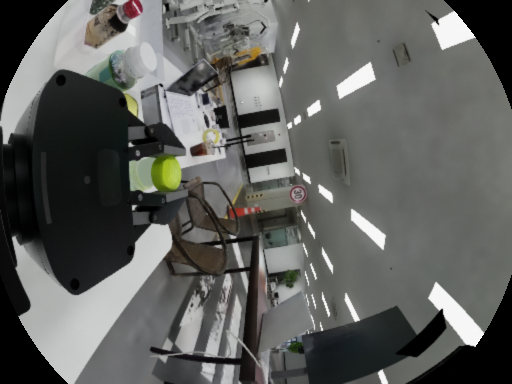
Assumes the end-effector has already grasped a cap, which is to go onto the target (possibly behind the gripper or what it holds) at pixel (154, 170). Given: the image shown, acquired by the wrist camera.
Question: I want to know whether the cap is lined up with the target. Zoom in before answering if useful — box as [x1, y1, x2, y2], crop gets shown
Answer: [90, 130, 190, 230]
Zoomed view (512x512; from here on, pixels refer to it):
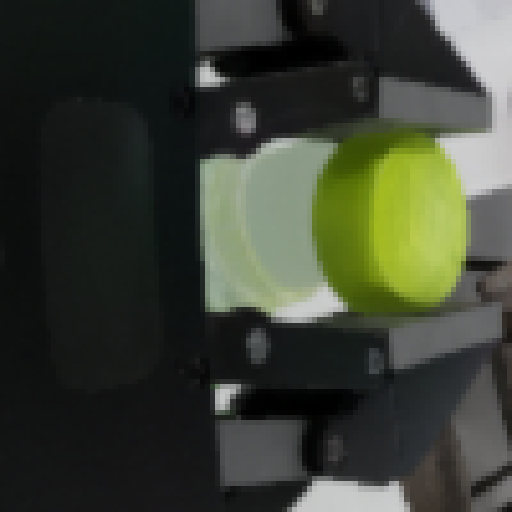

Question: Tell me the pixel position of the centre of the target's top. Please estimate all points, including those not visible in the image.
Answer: (330, 207)

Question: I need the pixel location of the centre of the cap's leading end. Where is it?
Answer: (370, 225)

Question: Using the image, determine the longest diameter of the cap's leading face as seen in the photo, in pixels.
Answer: 183 px

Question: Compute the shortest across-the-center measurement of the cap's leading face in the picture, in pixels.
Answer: 109 px

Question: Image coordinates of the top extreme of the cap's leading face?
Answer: (359, 134)

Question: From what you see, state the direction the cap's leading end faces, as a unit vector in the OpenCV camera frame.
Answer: [-0.99, 0.02, 0.16]

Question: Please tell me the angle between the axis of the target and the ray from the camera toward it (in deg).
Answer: 57°

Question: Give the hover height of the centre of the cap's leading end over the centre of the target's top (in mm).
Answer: 11.0 mm

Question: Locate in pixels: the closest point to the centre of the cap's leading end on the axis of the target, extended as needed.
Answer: (379, 194)

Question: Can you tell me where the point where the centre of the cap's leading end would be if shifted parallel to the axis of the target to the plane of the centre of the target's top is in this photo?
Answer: (319, 238)

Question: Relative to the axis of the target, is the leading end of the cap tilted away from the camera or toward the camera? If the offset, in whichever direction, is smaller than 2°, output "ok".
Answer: away

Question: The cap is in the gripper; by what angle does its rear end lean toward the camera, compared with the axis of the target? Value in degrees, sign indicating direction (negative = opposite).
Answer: +7

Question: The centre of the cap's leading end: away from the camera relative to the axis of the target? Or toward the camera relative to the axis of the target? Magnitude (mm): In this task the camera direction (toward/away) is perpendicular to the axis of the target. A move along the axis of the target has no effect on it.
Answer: toward, 5.5 mm

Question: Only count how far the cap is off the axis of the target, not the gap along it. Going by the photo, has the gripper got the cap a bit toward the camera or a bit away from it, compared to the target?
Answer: A bit toward the camera, 5.5 mm.

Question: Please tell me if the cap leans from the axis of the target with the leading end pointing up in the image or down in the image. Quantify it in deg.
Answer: up, 7°

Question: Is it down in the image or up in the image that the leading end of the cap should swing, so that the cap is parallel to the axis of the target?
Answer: down
